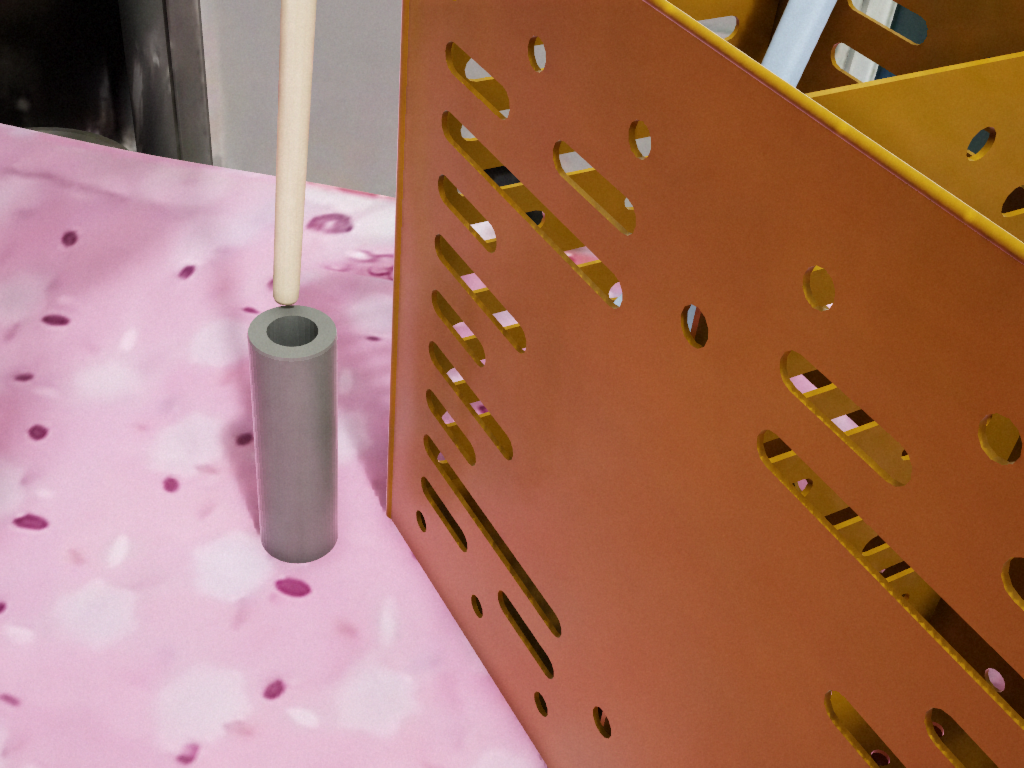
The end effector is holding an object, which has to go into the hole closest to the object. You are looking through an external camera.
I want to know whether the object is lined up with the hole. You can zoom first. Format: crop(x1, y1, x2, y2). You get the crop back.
crop(170, 130, 430, 390)
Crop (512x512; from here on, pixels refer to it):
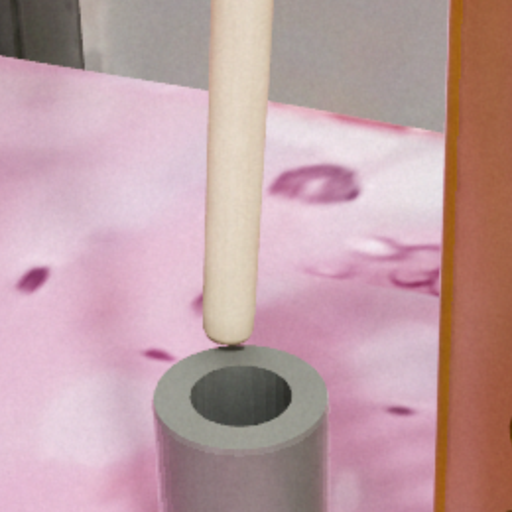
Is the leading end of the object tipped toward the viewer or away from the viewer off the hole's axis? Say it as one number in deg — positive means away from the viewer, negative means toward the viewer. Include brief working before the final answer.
If it were straight, the object would be seen about 54° from end-on
It's seen about 60° from end-on
Its back end leans 60 - 54 = 6° away from the viewer, so its leading end points toward the viewer
Answer: -6
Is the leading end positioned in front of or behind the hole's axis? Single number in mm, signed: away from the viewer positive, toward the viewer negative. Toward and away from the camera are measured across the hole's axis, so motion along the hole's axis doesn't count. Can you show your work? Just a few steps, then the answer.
Leading end at [227, 337], hole at [241, 395]
Gap along the axis ≈ 0.5 mm
Pushed straight in, it lands at [227, 341]
Its miss has a component of 54.1 px away from the viewer
Scale that way ≈ 6.86 px/mm
Offset = 54.1 / 6.86 = 7.9 mm
Answer: +7.9
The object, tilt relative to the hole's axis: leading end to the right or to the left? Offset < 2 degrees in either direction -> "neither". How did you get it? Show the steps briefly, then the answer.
Leading end at [227, 337]
20 mm back along its center line: [236, 131]
If it were straight, that would be at [220, 143]
The difference has a component of 16.9 px to the right
At about 12.15 px/mm, that's 16.9 / 12.15 = 1.4 mm
Its back end leans asin(1.4 / 20) = 4° that way, so its leading end points to the left
Answer: left
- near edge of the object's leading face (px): [228, 350]
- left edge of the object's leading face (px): [202, 336]
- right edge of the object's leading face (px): [253, 338]
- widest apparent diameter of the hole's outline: 103 px
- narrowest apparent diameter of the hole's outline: 61 px
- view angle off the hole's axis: 53 degrees
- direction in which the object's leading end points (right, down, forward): [-0.14, 0.83, 0.54]
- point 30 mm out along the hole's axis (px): [230, 91]
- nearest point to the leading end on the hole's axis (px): [241, 391]
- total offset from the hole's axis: 7.9 mm
